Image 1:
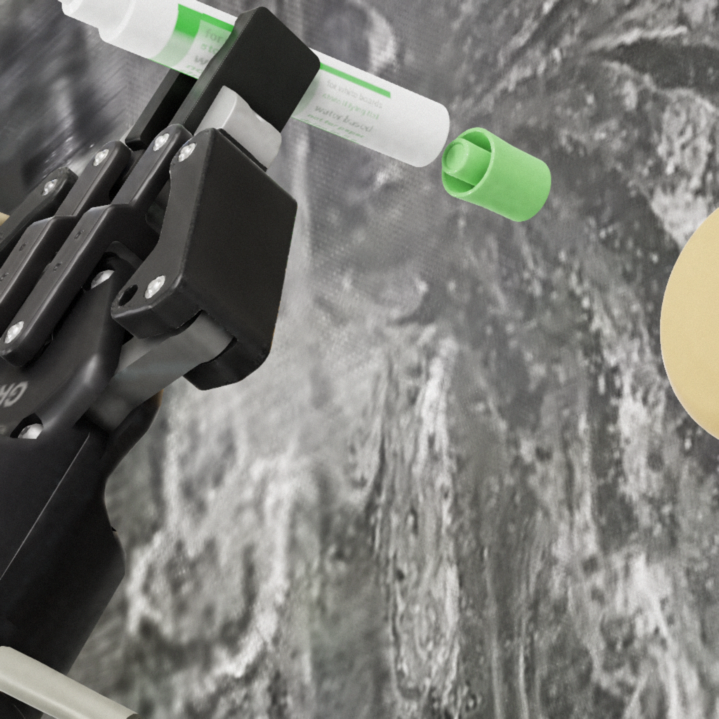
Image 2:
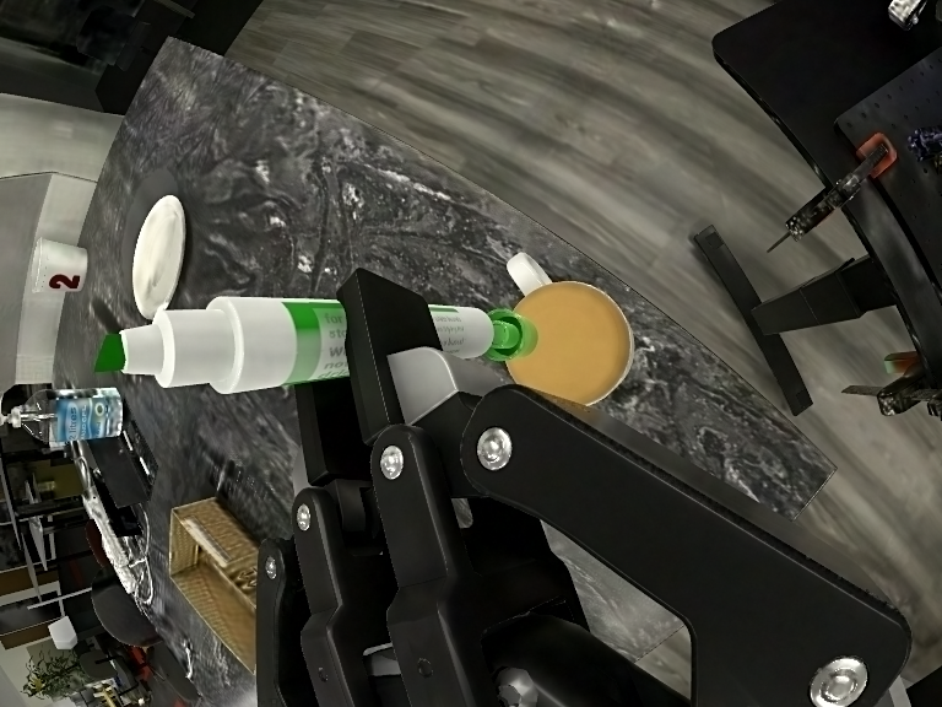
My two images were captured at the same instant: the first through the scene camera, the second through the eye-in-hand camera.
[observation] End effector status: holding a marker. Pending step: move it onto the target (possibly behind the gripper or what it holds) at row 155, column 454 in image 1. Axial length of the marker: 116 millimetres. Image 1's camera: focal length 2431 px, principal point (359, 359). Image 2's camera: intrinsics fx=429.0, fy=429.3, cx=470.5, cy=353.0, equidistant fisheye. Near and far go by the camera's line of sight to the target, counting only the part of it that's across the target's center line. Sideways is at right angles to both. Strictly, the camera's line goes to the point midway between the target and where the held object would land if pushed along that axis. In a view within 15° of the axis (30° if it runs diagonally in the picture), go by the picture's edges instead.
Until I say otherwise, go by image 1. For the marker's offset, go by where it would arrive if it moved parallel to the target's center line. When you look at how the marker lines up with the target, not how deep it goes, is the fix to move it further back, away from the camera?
No
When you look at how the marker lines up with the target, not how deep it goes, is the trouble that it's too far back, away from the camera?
Yes
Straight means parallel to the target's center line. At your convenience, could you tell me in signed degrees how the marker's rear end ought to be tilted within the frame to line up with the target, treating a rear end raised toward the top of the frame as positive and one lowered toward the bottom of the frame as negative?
+2°
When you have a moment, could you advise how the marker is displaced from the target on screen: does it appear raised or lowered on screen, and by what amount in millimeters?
Raised, 1.9 mm
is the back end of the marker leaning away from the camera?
yes
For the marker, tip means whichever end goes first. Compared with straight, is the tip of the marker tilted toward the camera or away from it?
The tip is tilted 6° toward the camera.
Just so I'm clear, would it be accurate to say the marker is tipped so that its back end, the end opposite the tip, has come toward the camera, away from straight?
No
